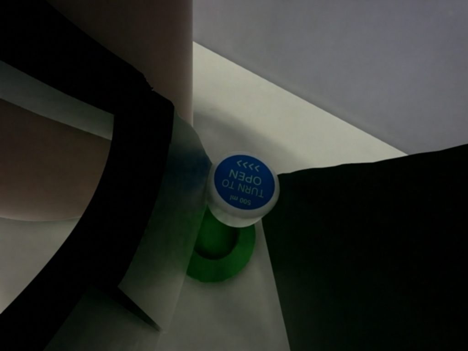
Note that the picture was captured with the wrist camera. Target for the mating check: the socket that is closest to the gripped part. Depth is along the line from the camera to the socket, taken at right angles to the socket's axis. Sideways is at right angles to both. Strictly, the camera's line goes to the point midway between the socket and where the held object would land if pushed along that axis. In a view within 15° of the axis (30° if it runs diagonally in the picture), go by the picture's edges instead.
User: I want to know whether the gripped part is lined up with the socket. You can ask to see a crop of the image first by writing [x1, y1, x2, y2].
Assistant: [160, 140, 320, 300]
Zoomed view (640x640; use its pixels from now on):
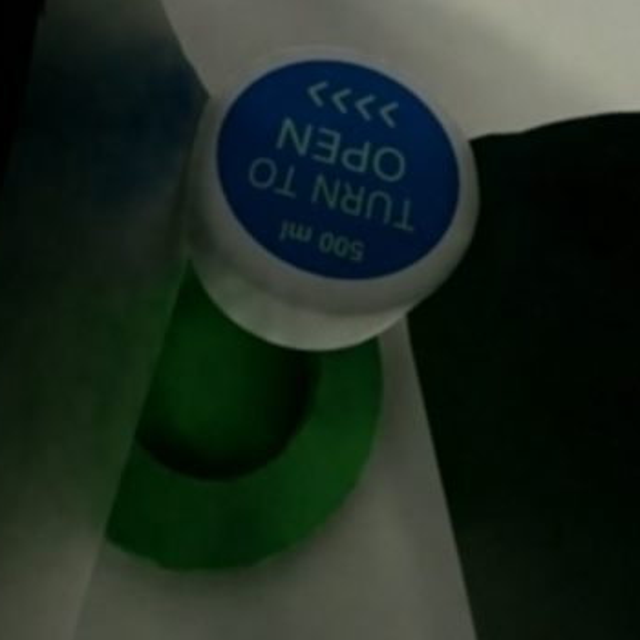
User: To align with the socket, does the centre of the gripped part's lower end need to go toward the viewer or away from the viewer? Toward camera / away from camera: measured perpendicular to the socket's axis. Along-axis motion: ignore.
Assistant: Toward
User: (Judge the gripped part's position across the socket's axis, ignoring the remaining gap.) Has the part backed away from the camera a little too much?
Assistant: Yes
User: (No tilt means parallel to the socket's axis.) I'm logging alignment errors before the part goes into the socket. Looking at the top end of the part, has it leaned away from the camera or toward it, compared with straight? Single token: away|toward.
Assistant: toward
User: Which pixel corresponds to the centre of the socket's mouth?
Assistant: [222, 361]
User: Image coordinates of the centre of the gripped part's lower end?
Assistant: [310, 221]
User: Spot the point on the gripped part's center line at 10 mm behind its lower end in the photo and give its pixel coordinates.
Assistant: [327, 186]
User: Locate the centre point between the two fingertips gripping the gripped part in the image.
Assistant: [321, 110]
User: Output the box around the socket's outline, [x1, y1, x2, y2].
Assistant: [116, 264, 321, 479]
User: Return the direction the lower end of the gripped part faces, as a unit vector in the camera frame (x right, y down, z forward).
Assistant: [-0.16, 0.50, 0.85]
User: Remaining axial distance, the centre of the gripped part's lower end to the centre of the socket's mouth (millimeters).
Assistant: Can't tell exactly from nearly end-on: about 27 to 38 mm. A look from the side would settle it.
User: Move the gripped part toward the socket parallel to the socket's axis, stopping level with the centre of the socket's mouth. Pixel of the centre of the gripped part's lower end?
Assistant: [273, 299]
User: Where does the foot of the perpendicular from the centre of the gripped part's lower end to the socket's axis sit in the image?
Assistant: [241, 300]
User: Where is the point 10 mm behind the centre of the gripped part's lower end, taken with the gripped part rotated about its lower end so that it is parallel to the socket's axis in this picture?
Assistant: [329, 182]
